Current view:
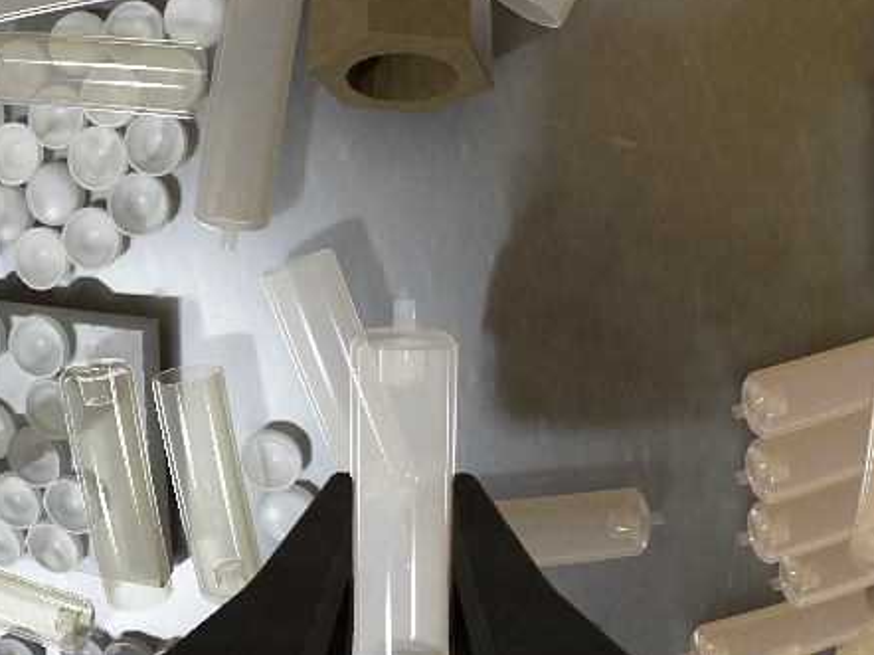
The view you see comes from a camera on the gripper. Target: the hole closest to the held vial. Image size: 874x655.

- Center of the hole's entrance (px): (402, 78)
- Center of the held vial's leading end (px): (404, 300)
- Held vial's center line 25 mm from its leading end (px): (403, 481)
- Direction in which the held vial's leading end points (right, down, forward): [0.01, -1.00, -0.04]
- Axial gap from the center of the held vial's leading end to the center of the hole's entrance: 33.8 mm
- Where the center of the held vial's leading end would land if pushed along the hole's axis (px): (405, 69)

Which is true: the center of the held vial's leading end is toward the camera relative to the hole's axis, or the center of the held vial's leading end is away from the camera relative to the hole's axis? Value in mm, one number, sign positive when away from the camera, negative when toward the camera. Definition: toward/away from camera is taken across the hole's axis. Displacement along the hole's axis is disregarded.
-3.1

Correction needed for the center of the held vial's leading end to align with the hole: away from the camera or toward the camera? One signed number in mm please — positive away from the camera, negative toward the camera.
3.1

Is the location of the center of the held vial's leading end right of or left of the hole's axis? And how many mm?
0.5 mm right

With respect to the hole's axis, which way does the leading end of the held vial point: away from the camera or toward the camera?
Toward

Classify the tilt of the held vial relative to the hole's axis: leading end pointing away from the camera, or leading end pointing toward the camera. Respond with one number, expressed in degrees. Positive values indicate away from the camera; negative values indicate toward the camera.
-14.1
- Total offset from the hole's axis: 3.1 mm
